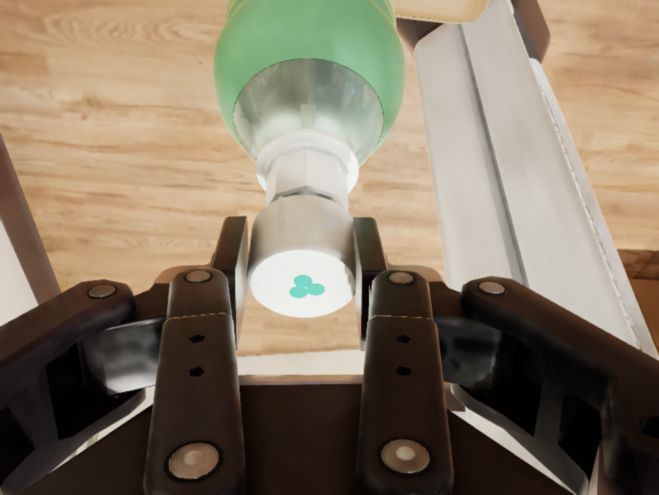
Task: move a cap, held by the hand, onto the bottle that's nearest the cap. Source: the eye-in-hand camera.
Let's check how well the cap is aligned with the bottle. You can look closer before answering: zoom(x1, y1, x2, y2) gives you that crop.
zoom(190, 170, 360, 340)
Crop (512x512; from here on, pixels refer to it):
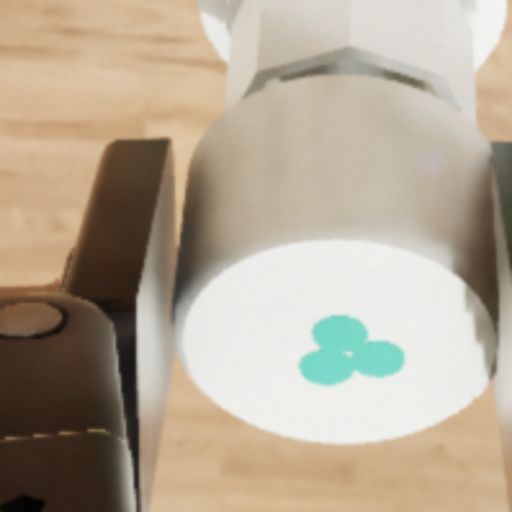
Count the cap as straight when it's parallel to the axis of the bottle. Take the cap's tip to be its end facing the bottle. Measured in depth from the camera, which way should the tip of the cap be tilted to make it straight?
Toward the camera
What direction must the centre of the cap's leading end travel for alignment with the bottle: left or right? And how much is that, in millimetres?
right, 0.3 mm
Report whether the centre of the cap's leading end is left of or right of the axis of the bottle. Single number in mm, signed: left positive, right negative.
0.3
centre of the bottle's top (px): [350, 138]
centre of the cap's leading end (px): [345, 194]
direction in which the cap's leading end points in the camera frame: [0.00, -0.72, 0.69]
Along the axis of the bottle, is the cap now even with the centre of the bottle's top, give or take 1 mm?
no
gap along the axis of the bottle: 7.2 mm
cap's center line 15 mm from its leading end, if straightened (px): [339, 321]
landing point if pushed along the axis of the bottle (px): [347, 138]
